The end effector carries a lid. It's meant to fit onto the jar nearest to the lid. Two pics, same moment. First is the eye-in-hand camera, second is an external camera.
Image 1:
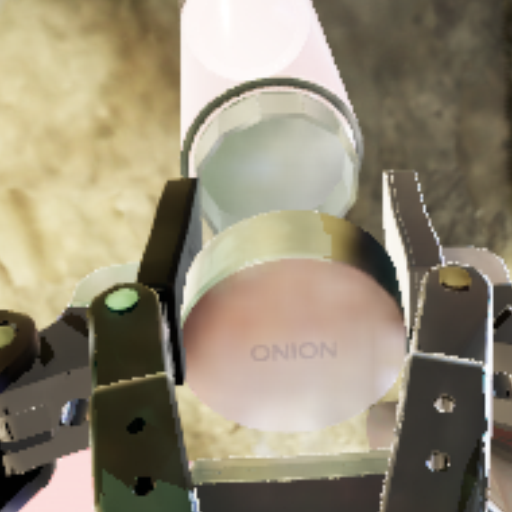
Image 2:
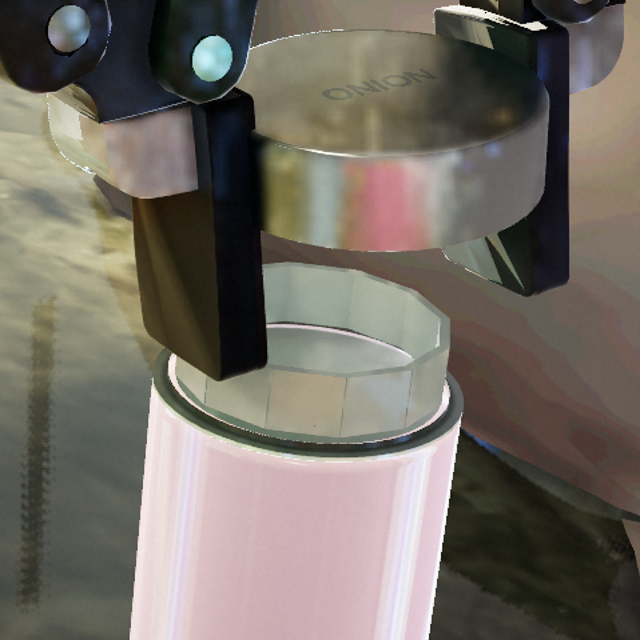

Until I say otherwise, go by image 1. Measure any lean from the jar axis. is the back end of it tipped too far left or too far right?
left
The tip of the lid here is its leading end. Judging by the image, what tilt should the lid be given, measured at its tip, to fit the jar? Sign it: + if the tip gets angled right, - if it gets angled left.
-7°
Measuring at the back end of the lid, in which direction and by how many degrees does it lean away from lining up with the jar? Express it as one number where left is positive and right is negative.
+7°
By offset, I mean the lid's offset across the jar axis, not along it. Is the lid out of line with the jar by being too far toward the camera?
No
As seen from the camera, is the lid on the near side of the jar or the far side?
far
